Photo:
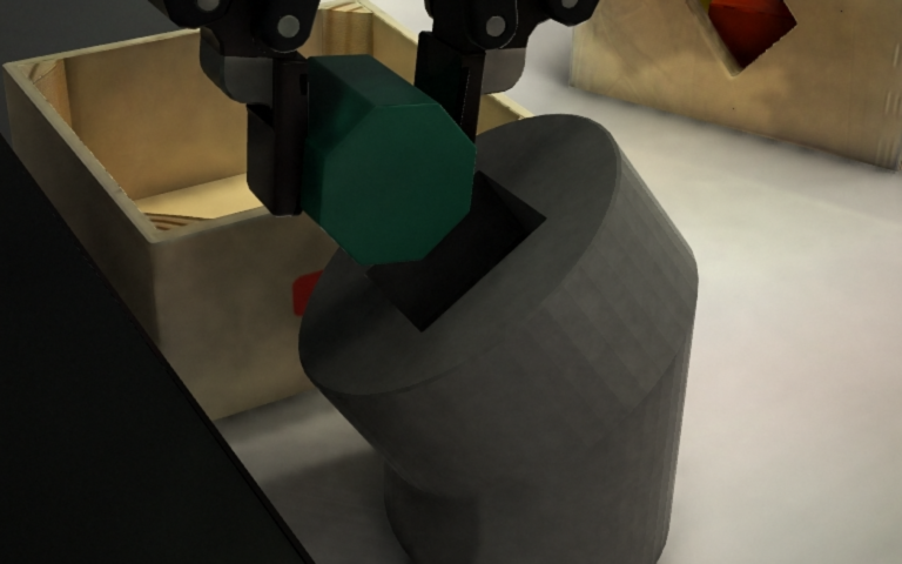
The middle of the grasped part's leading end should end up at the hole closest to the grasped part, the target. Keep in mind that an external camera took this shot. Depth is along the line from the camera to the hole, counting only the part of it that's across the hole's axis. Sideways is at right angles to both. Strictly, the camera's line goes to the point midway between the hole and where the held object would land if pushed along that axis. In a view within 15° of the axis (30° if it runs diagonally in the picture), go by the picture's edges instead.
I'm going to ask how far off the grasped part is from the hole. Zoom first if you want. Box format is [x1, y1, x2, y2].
[290, 60, 670, 440]
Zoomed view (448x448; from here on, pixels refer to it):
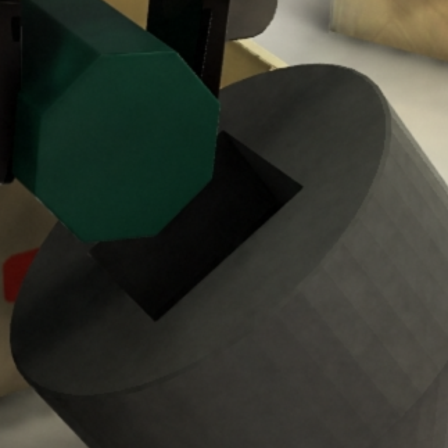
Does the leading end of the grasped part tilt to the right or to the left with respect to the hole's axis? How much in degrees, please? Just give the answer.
3° right
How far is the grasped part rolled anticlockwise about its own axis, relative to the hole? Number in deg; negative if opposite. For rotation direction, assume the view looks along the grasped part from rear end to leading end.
1
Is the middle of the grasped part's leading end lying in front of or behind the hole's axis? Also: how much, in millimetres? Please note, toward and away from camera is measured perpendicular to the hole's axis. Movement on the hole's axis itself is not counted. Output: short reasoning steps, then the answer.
Leading end at (142, 171), hole at (191, 221)
Gap along the axis ≈ 13.3 mm
Pushed straight in, it lands at (179, 216)
Its miss has a component of 10.2 px away from the viewer
Scale that way ≈ 2.33 px/mm
Offset = 10.2 / 2.33 = 4.4 mm
Answer: 4.4 mm behind
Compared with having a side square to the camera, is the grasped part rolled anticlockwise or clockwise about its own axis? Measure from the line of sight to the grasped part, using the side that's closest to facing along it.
anticlockwise
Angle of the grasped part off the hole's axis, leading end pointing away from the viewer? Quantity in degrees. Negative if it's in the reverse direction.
7
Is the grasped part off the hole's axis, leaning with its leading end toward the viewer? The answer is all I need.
no
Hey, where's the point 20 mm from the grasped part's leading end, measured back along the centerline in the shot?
(84, 108)
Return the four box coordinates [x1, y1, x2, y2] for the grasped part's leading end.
[72, 107, 219, 242]
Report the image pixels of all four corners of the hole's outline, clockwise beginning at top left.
(85, 252), (222, 129), (306, 186), (155, 322)
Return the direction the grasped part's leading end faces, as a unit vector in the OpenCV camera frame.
[0.56, 0.59, 0.59]
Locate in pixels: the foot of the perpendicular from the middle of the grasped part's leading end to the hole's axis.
(153, 175)
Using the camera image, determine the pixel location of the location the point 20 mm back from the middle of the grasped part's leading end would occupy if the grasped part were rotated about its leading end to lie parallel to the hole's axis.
(84, 101)
